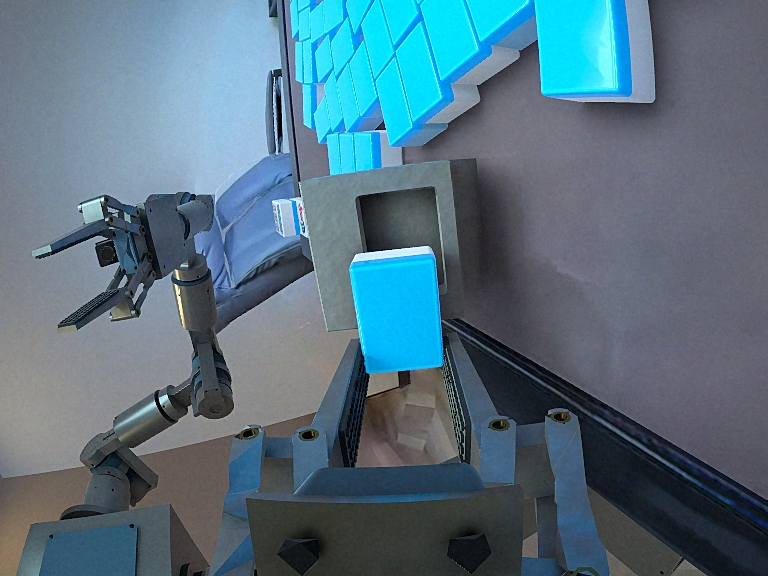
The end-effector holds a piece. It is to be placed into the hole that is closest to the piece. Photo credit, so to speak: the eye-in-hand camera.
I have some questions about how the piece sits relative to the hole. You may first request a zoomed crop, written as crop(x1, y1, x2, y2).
crop(280, 150, 600, 470)
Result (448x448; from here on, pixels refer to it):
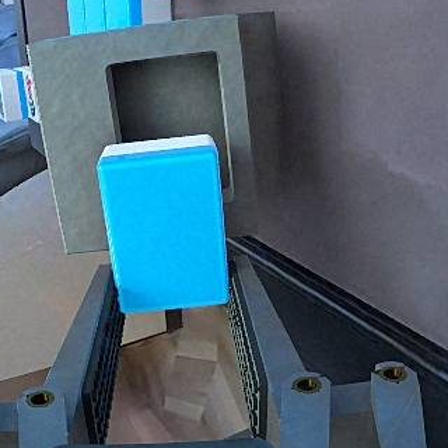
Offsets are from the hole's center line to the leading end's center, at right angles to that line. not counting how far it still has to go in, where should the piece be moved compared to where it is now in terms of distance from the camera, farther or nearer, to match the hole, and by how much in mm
nearer, 26.7 mm
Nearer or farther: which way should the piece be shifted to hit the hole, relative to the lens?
Nearer
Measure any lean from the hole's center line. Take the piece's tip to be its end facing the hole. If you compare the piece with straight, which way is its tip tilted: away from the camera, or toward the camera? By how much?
Away from the camera, 2 degrees
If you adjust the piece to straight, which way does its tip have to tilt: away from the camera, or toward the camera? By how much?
Toward the camera, 2 degrees
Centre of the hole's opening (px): (171, 134)
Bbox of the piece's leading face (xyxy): [103, 133, 224, 283]
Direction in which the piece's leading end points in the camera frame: [0.03, -0.29, 0.96]
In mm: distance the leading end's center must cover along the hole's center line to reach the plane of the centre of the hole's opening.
Hard to tell from nearly end-on: about 0 to 13 mm. A side view would settle it.
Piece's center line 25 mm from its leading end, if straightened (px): (164, 240)
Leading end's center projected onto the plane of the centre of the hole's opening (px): (166, 209)
